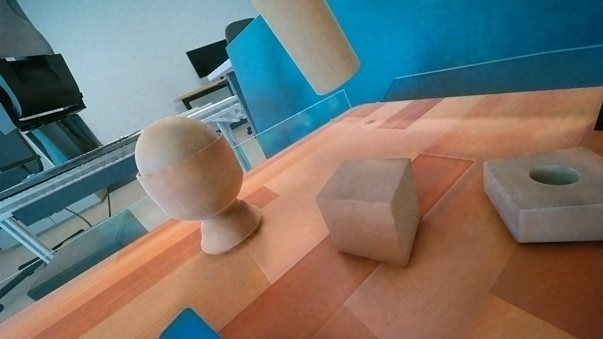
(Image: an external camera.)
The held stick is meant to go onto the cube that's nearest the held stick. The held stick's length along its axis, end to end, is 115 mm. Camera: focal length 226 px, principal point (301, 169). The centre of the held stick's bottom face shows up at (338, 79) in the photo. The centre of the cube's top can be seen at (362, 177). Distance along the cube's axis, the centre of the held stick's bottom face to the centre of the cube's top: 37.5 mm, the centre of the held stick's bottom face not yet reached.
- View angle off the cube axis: 58°
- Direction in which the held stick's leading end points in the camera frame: [0.60, 0.65, 0.47]
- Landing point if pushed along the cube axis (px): (367, 179)

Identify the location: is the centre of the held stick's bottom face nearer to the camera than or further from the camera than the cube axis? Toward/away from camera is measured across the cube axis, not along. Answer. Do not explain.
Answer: Nearer

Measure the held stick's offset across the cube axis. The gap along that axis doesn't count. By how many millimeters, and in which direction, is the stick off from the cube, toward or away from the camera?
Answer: 2.0 mm toward the camera

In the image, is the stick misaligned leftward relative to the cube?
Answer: No

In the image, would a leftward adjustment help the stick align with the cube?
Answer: Yes

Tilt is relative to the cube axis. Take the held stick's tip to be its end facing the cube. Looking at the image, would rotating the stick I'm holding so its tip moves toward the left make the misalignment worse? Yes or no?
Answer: No

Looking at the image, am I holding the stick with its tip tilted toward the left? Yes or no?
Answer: No

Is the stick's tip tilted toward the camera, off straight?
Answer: No.

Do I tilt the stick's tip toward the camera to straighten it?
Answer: Yes.
